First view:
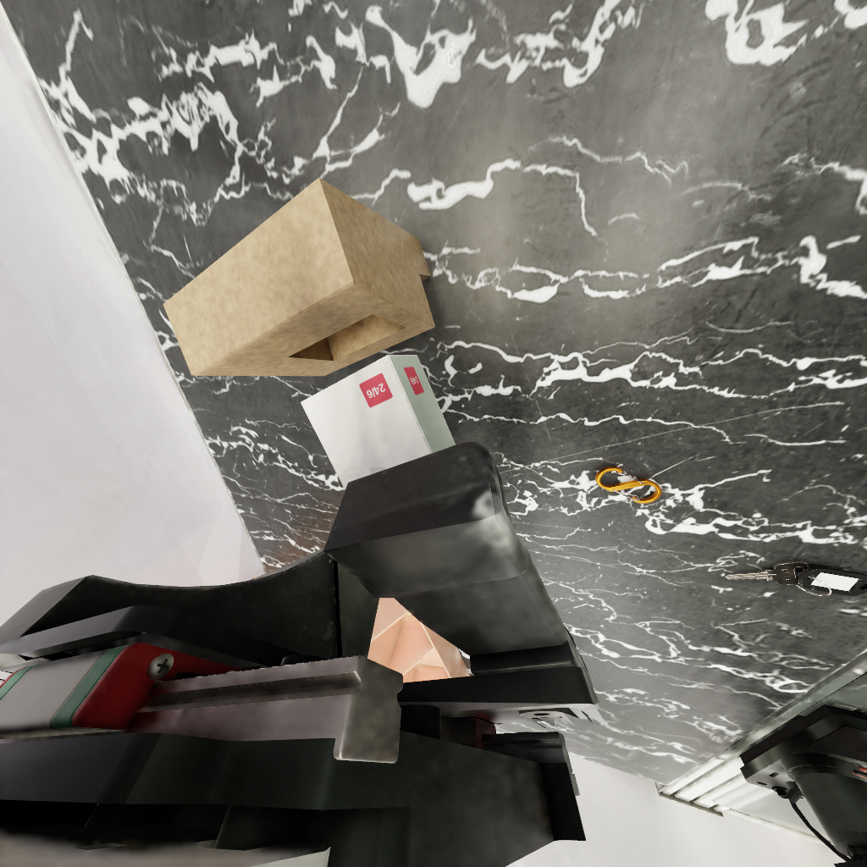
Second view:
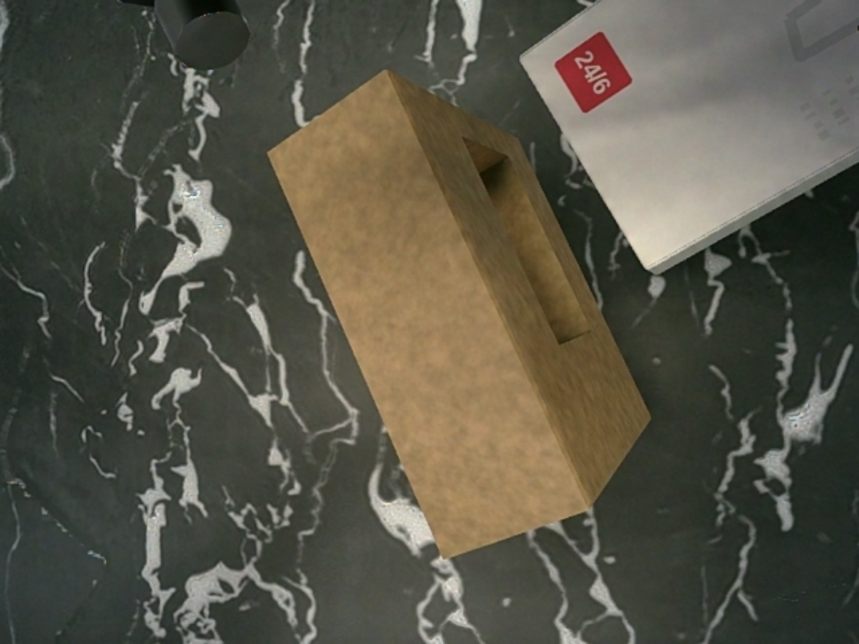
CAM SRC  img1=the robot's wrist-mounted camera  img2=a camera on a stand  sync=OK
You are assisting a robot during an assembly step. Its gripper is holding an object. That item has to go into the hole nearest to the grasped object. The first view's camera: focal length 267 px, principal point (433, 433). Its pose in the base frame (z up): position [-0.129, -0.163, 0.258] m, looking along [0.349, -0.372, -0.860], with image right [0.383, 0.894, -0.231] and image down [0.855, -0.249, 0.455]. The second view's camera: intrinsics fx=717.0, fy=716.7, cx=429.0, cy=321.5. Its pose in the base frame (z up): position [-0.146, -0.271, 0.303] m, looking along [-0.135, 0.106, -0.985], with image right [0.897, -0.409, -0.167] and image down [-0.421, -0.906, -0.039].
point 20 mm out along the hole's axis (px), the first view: (362, 377)
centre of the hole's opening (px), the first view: (349, 341)
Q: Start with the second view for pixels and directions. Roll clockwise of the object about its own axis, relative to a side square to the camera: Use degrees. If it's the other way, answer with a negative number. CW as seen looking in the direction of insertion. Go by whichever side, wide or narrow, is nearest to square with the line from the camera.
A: +12.2
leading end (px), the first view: (361, 377)
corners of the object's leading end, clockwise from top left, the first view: (299, 402), (388, 354), (417, 354), (342, 392)
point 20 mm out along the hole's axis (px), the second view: (604, 201)
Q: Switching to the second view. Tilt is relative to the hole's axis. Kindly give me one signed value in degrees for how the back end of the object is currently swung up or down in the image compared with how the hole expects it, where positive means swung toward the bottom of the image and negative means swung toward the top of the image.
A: -3.9°
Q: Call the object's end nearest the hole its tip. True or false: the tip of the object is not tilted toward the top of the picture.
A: True
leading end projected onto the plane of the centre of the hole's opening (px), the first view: (346, 335)
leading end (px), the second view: (591, 174)
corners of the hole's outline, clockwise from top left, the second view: (460, 135), (508, 156), (591, 331), (558, 345)
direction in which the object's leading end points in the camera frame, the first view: [-0.40, -0.90, -0.14]
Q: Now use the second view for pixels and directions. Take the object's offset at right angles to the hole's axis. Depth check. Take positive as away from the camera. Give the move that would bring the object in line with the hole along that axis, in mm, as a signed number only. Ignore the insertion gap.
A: +8.2
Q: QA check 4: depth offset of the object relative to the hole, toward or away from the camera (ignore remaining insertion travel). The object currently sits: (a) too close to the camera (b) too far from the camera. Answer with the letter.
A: a
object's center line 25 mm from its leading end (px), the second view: (693, 109)
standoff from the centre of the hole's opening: 21.4 mm
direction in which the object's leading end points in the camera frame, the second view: [-0.81, 0.49, 0.32]
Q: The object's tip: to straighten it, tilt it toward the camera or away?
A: Away, by 5.5°.
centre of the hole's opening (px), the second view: (531, 240)
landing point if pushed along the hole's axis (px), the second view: (510, 219)
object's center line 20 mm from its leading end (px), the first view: (378, 413)
